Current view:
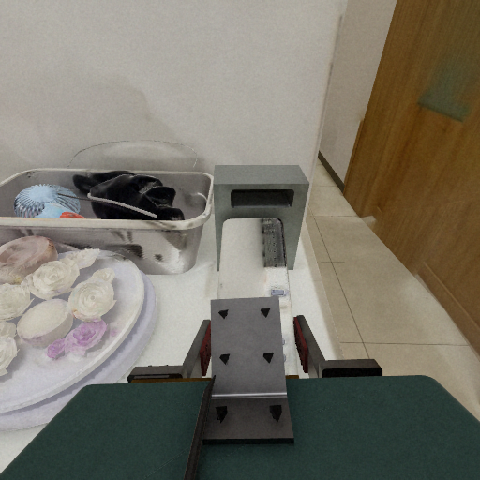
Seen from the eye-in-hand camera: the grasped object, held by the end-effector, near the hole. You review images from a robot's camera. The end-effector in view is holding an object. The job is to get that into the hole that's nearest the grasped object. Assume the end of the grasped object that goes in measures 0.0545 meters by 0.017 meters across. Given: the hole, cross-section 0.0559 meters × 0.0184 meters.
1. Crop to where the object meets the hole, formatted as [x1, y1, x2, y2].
[180, 150, 340, 310]
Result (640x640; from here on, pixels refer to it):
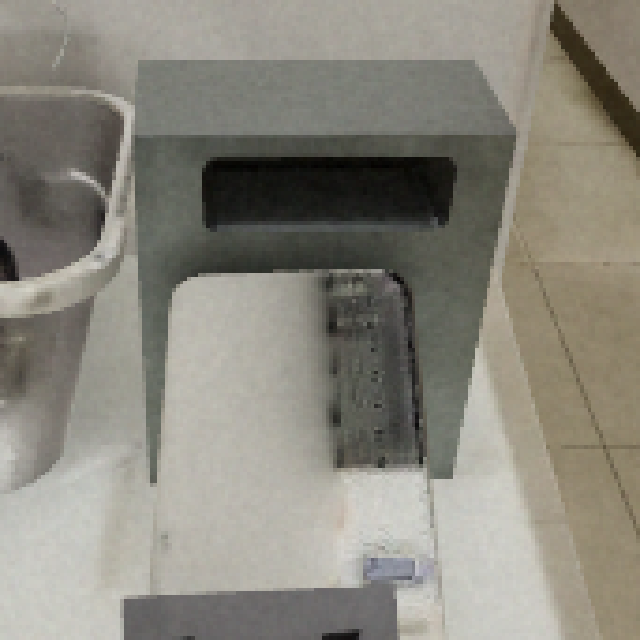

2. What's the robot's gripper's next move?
Swing the object's back end 7 degrees right and 20 degrees toward the camera, pivoting on its leading end. Turn it 6 degrees clockwise, as seen from its back end. Shift the object 12.0 mm right and 19.0 mm toward the camera. Then slide it straight in.

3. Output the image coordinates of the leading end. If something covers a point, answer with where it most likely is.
(291, 288)

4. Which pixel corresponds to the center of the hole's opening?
(328, 195)

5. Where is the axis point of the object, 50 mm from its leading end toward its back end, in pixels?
(294, 486)

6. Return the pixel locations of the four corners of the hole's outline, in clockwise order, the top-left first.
(202, 158), (458, 156), (447, 230), (202, 232)

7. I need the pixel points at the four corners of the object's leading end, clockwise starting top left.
(183, 271), (397, 263), (394, 304), (192, 311)

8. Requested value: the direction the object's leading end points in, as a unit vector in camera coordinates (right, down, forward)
[0.01, -0.85, 0.53]

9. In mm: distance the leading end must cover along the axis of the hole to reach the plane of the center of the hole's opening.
5.2 mm

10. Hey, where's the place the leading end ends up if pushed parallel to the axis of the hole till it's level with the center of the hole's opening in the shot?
(289, 276)
